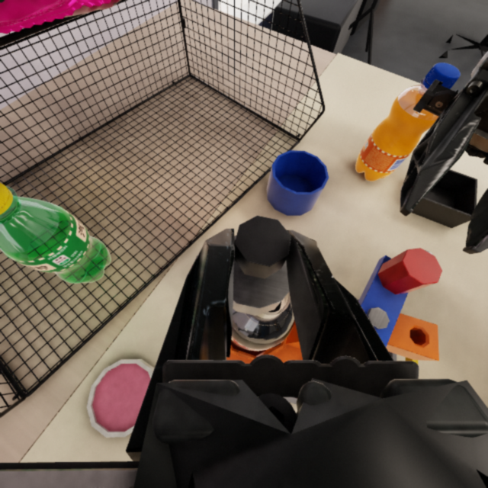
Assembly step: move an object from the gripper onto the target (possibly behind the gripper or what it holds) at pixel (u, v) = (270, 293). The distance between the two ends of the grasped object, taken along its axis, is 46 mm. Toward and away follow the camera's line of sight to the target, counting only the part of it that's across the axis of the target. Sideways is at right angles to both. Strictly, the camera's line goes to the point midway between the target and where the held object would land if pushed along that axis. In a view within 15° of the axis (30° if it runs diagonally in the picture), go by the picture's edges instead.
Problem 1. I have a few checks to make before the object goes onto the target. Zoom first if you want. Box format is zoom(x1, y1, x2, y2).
zoom(180, 210, 300, 330)
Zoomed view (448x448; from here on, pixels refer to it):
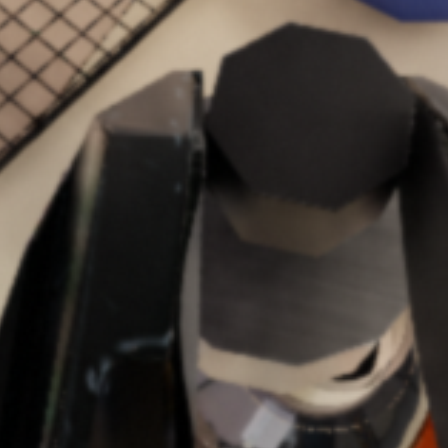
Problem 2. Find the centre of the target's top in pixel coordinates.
(337, 310)
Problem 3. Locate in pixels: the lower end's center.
(273, 256)
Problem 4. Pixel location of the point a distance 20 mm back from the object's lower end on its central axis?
(286, 206)
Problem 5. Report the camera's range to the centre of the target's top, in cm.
14.1 cm
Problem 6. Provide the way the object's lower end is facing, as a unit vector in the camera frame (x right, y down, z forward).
[-0.05, 0.44, 0.89]
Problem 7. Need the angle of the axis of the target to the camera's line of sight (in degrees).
15.9°
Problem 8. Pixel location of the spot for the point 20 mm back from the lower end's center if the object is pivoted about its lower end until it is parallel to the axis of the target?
(287, 210)
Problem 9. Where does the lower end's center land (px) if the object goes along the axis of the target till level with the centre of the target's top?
(266, 277)
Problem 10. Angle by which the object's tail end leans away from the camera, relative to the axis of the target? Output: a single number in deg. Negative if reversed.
1.4
